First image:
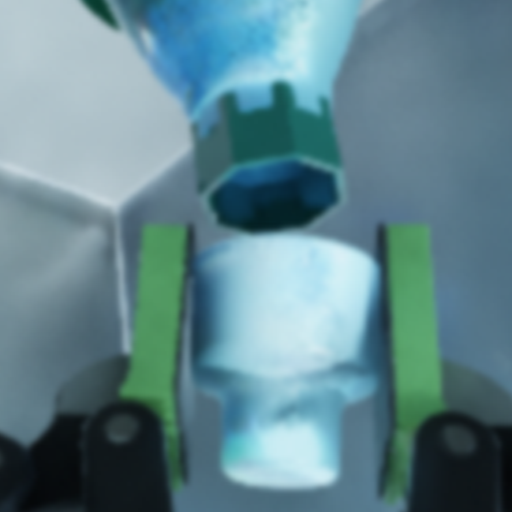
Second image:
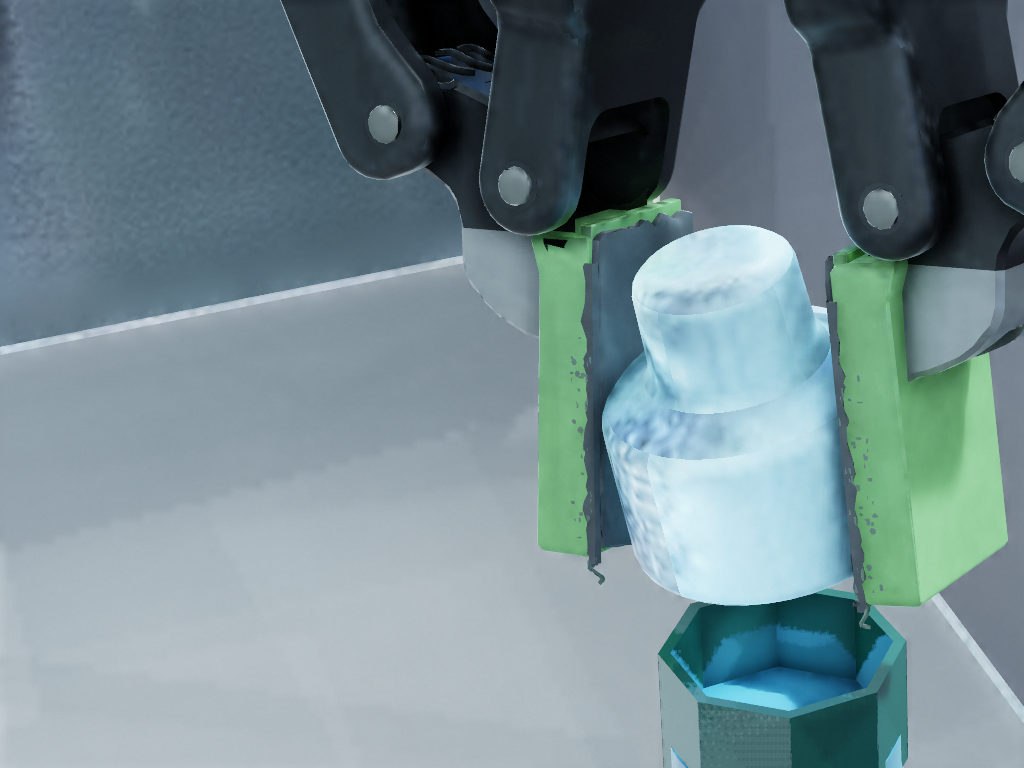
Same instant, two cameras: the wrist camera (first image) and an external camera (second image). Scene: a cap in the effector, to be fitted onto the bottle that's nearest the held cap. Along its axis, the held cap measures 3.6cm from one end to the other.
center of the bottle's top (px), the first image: x=274, y=199
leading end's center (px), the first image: x=284, y=270
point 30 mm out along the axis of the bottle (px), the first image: x=298, y=345
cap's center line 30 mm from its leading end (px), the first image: x=280, y=441
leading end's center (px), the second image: x=780, y=523
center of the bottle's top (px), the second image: x=781, y=647
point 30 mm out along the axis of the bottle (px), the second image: x=774, y=430
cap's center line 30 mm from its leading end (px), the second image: x=722, y=307
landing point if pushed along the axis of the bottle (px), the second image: x=784, y=639
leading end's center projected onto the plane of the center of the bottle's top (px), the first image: x=272, y=194
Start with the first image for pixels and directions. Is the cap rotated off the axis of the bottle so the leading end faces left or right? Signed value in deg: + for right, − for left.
10
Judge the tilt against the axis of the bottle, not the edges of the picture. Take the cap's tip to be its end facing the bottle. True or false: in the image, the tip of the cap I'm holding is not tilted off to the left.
True
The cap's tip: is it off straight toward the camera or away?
Toward, by 5°.
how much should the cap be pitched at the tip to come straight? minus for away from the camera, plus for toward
-5°
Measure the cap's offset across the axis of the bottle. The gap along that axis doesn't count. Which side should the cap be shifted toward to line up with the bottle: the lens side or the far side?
the far side
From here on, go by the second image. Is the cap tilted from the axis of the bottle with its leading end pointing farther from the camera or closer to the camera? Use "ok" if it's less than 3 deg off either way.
ok
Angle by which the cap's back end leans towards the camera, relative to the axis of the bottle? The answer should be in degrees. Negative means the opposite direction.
1
